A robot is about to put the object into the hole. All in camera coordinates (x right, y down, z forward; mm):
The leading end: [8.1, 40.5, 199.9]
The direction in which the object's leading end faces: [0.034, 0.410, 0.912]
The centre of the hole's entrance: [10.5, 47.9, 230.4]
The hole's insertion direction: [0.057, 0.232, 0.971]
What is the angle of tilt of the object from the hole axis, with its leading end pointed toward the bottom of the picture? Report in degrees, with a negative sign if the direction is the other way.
10.7
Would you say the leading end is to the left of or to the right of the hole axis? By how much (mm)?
left, 0.6 mm
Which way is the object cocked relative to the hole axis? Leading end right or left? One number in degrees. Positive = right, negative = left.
-1.2
